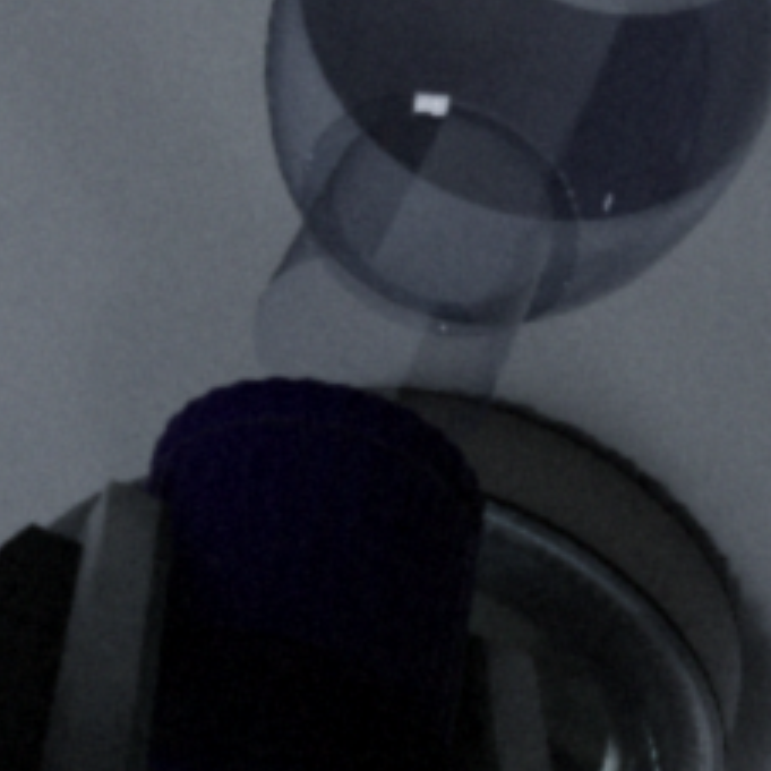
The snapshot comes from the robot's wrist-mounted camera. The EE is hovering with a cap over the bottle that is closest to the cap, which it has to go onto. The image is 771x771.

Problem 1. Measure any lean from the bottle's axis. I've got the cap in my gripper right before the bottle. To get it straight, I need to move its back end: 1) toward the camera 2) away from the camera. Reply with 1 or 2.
1
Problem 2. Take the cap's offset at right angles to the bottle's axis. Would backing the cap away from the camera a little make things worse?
No
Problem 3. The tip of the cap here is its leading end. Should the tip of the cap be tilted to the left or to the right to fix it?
The tip should be tilted to the right.
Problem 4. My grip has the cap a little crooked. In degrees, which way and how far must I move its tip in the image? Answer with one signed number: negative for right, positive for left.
-10.3°
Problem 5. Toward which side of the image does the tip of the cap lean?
Left
